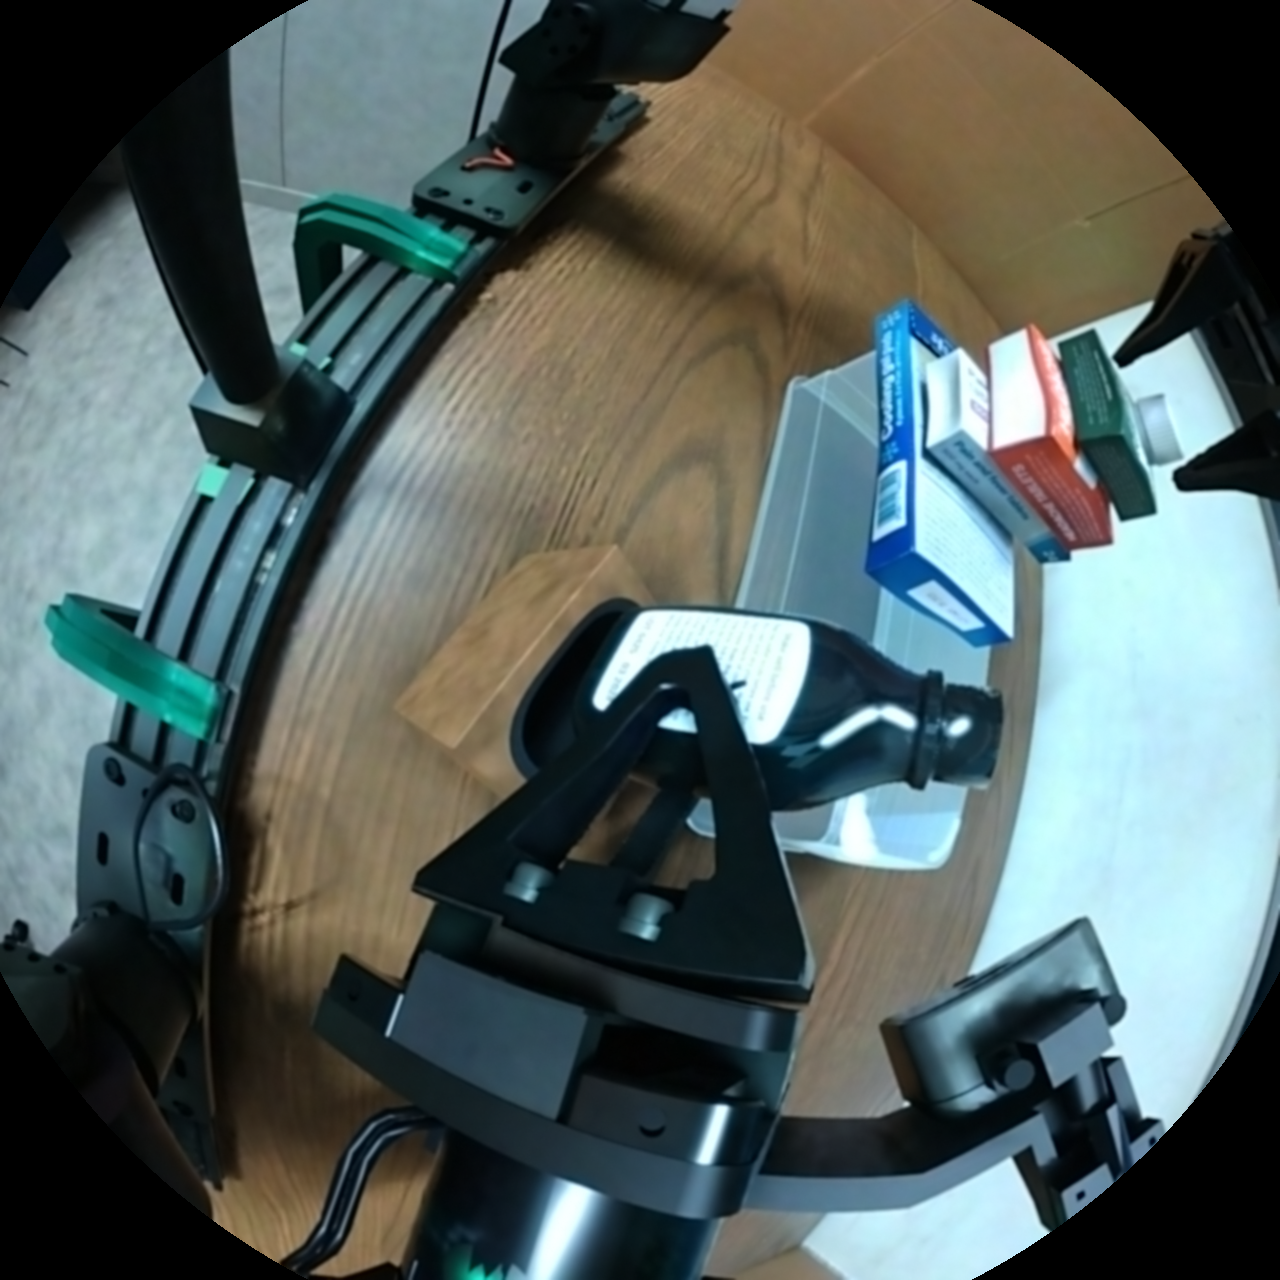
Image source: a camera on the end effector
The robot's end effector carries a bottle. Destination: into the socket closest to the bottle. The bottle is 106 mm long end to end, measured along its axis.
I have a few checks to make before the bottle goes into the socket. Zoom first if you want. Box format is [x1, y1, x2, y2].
[370, 250, 1130, 1010]
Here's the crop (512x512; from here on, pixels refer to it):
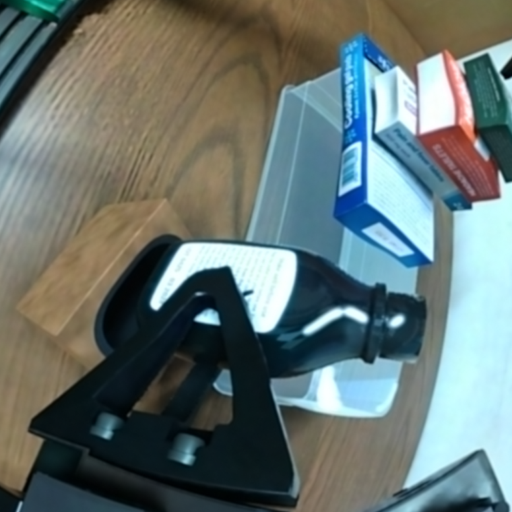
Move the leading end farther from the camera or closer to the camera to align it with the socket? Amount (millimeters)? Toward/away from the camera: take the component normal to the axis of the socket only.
1.7 mm closer
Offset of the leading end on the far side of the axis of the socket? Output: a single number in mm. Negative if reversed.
1.7
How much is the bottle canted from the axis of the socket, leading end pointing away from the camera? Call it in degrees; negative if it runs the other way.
-15
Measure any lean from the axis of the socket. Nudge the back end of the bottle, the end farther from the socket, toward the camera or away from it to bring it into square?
Toward the camera
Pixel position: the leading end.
(164, 290)
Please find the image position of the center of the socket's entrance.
(150, 299)
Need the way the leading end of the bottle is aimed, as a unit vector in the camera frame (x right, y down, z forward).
[-0.85, -0.10, 0.51]
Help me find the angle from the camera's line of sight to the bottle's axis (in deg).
57
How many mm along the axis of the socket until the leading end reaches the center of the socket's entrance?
6.1 mm
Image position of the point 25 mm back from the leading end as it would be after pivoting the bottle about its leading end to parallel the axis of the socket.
(206, 298)
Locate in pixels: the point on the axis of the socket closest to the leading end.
(159, 301)
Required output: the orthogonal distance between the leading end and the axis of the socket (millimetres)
5.5
